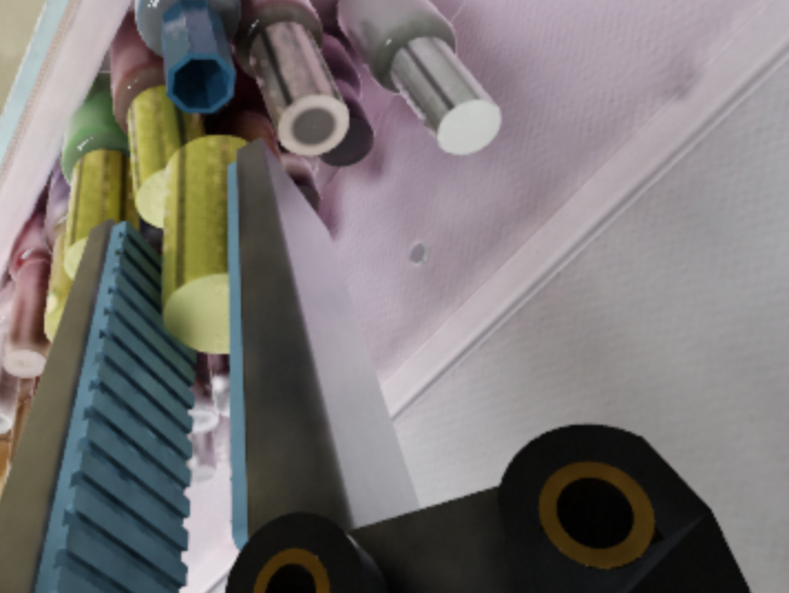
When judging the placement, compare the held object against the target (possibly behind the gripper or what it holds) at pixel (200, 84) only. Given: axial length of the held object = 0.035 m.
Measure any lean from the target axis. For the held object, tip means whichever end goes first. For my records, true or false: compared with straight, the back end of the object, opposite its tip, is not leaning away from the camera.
False
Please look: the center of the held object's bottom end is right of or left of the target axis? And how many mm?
Right, 0.1 mm
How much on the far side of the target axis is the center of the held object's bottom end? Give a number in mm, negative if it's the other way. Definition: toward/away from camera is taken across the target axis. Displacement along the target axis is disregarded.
6.8
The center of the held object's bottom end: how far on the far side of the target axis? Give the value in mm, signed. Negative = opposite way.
6.8
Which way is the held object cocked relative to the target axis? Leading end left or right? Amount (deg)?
Right, 4°
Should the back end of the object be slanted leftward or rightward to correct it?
It should be slanted rightward.
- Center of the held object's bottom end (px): (217, 175)
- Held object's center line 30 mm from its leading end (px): (224, 292)
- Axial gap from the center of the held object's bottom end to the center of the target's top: 25.9 mm
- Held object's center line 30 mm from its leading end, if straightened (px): (237, 284)
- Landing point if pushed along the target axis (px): (205, 109)
